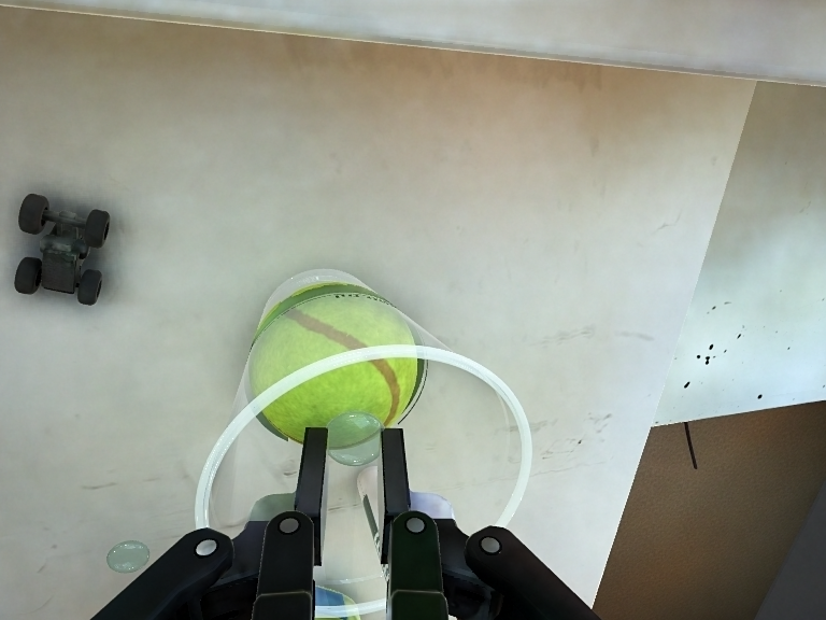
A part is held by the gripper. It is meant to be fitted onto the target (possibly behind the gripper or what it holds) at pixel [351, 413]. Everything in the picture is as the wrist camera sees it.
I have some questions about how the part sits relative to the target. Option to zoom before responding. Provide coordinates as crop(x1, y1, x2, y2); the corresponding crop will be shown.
crop(300, 350, 420, 470)
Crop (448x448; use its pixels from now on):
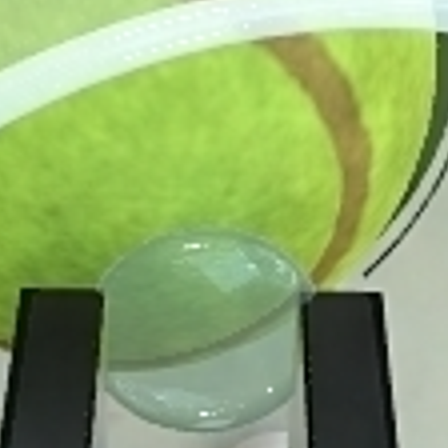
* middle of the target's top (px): (189, 235)
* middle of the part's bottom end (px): (205, 309)
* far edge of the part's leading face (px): (232, 395)
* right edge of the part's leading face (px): (315, 284)
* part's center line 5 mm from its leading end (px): (204, 345)
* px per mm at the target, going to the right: 11.1
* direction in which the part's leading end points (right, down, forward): [-0.08, -0.42, 0.90]
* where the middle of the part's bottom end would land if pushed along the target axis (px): (187, 255)
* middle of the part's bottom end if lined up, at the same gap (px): (207, 289)
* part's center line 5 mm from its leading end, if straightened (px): (217, 345)
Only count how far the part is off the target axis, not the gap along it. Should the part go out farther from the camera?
No
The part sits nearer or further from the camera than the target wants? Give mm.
Further, 2.1 mm.
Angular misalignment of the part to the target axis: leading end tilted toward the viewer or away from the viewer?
away
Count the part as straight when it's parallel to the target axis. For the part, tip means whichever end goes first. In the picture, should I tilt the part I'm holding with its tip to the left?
Yes
